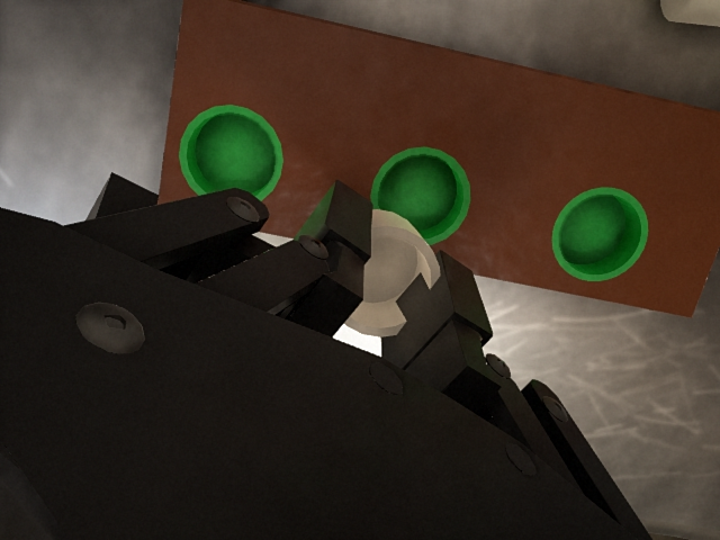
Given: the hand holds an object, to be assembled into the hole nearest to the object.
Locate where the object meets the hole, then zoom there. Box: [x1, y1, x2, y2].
[270, 40, 570, 340]
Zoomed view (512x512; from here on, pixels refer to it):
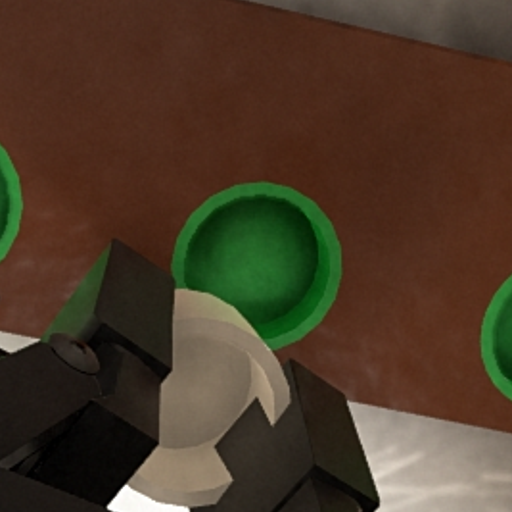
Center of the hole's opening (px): [256, 269]
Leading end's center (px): [176, 373]
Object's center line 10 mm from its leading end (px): [188, 402]
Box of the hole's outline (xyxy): [183, 194, 329, 340]
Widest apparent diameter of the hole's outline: 147 px
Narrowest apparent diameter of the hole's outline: 142 px
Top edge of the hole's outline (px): [259, 194]
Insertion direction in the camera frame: [-0.03, -0.29, 0.96]

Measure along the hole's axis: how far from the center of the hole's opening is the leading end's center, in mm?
Can't tell exactly from nearly end-on: roughly 26 to 41 mm. A look from the side would help.
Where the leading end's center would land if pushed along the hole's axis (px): [164, 311]
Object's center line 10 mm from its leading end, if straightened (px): [181, 402]
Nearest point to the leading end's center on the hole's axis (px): [291, 321]

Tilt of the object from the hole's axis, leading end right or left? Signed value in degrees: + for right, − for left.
-4

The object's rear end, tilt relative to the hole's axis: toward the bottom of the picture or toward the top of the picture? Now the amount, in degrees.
0°

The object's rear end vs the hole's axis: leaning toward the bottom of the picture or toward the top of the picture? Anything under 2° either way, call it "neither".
neither

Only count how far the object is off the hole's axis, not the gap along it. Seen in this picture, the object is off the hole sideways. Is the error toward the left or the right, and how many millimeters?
Toward the left, 12.1 mm

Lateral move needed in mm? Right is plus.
12.1 mm

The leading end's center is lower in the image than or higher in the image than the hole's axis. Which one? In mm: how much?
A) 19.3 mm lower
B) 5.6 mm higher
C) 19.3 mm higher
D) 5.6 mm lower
D

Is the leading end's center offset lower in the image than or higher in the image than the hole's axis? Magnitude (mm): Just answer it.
Lower, 5.6 mm
